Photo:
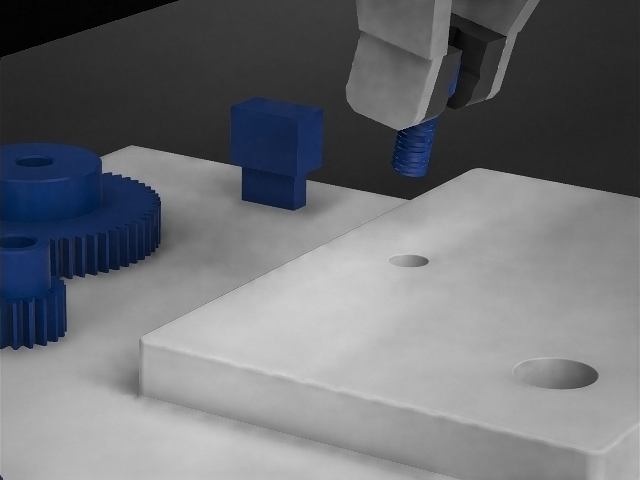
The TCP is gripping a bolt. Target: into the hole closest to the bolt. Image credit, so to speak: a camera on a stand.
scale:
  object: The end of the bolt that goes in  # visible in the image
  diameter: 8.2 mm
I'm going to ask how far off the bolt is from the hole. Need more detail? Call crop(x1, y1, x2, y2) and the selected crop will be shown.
crop(300, 70, 530, 300)
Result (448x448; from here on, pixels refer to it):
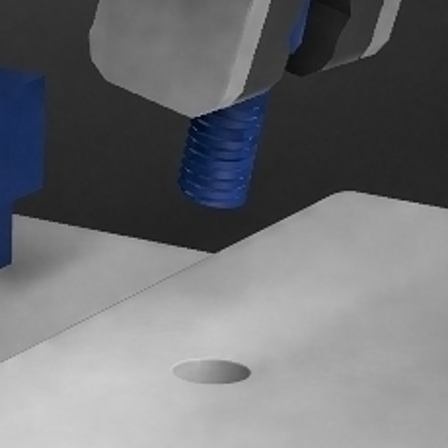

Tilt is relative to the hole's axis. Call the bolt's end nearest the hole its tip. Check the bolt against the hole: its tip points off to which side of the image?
Left

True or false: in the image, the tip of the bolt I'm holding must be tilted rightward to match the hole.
True

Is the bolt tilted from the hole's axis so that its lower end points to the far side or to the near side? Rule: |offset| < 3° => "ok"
Far side

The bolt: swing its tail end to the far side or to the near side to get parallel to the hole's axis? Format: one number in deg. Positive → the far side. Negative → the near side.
+7

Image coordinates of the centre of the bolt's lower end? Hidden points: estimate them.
(211, 192)

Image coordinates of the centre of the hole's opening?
(211, 370)

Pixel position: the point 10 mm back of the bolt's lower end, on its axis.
(227, 113)

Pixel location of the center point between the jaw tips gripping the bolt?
(230, 78)

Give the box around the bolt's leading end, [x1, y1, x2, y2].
[176, 176, 246, 208]

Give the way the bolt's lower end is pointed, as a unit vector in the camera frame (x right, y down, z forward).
[-0.17, 0.89, 0.43]

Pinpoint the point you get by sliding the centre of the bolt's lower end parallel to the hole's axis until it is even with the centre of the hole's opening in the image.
(205, 370)

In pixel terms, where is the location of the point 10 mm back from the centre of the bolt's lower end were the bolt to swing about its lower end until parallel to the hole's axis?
(213, 108)
